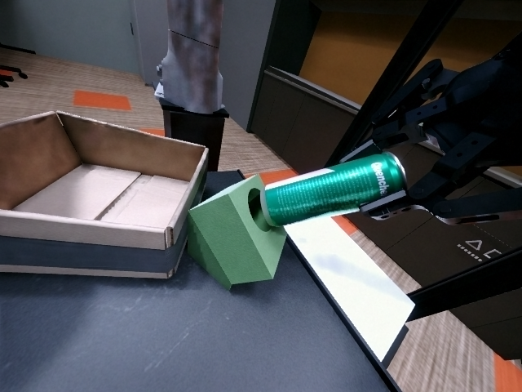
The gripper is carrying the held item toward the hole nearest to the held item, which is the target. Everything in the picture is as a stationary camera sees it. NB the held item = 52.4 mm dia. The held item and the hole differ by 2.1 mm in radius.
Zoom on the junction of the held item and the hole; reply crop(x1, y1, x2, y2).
crop(220, 70, 450, 300)
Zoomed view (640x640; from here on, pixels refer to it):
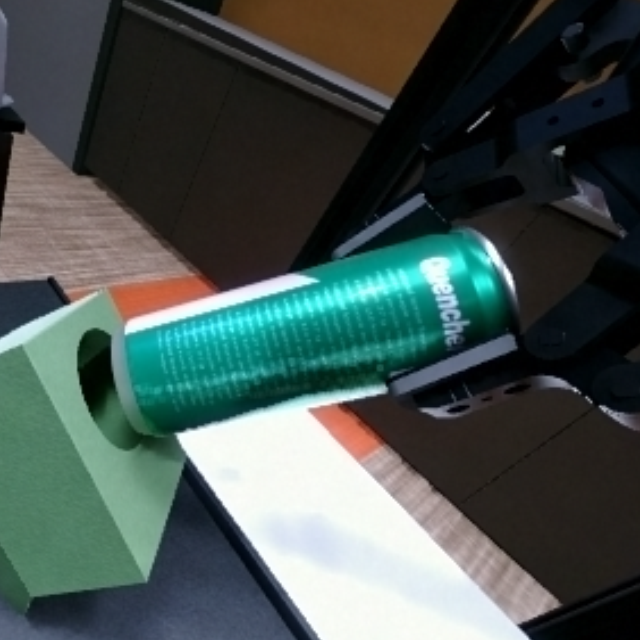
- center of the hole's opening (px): (114, 387)
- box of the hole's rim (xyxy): [77, 328, 145, 450]
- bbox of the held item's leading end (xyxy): [109, 330, 147, 434]
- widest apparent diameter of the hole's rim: 128 px
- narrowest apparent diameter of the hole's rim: 57 px
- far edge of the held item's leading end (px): (142, 376)
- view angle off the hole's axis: 64 deg
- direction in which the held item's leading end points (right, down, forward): [-0.92, 0.24, 0.29]
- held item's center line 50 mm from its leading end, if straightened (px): (239, 343)
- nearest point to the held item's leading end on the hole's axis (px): (130, 382)
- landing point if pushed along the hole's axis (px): (113, 386)

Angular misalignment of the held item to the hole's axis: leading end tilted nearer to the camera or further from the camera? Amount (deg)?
nearer, 8 deg

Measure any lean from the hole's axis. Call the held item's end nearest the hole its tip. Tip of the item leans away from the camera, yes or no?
No

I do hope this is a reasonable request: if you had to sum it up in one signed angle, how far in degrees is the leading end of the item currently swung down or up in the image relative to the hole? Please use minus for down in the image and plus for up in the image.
+5°

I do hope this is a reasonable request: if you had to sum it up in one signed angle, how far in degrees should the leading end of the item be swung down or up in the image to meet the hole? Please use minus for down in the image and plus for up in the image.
-5°

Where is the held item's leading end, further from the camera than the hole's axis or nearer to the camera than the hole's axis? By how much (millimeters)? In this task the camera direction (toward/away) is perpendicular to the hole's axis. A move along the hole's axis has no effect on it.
Unclear from this view: somewhere between 2.0 mm nearer and 8.0 mm further. A closer look or another angle would help.
